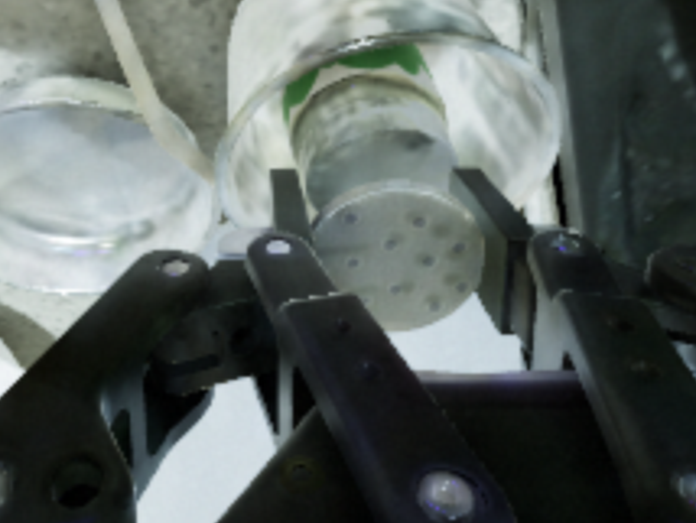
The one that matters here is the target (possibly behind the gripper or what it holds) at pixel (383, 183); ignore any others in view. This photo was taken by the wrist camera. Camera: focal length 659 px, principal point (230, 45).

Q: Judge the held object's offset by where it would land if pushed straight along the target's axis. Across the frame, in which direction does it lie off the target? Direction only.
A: left
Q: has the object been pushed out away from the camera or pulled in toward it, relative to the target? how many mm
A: pulled in toward the camera, 13.2 mm
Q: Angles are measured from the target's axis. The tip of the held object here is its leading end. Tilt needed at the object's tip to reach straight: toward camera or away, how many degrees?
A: Toward, 16°
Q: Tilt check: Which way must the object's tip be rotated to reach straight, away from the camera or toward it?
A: The tip must be rotated 16° toward the camera.
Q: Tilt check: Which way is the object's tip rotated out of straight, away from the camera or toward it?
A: The tip is rotated 16° away from the camera.
